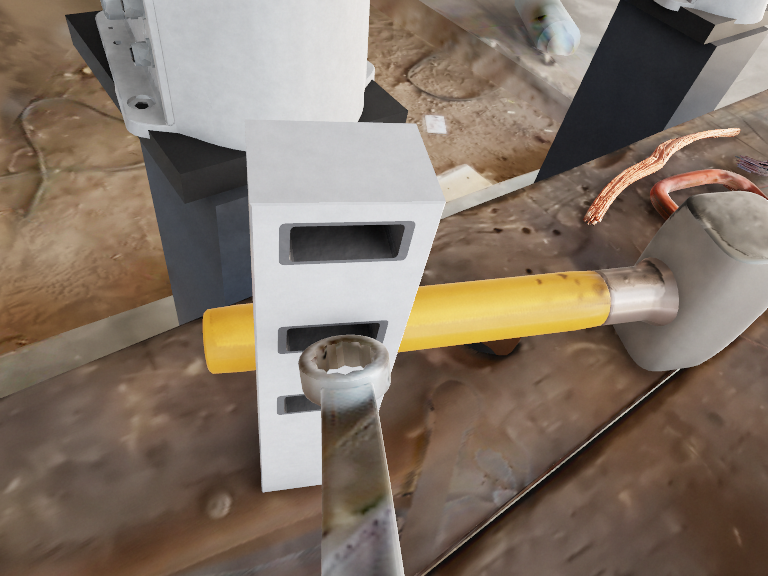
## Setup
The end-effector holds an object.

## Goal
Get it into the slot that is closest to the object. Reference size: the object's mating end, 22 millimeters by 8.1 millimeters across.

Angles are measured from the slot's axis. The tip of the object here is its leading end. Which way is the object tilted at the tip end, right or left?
Right
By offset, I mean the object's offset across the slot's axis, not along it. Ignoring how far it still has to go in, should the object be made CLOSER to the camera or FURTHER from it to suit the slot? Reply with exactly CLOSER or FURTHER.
FURTHER
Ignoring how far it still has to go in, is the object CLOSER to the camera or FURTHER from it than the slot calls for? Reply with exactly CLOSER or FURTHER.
CLOSER
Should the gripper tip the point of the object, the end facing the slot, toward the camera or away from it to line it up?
Toward the camera
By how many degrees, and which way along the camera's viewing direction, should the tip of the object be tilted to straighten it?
28° toward the camera
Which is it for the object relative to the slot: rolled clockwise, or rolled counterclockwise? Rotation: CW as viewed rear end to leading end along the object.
counterclockwise
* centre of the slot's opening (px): (332, 337)
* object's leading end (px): (342, 347)
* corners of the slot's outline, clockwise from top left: (286, 328), (380, 322), (374, 345), (286, 351)
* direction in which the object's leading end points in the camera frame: [-0.09, -0.40, 0.91]
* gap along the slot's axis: 4 mm
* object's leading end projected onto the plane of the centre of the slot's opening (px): (340, 333)
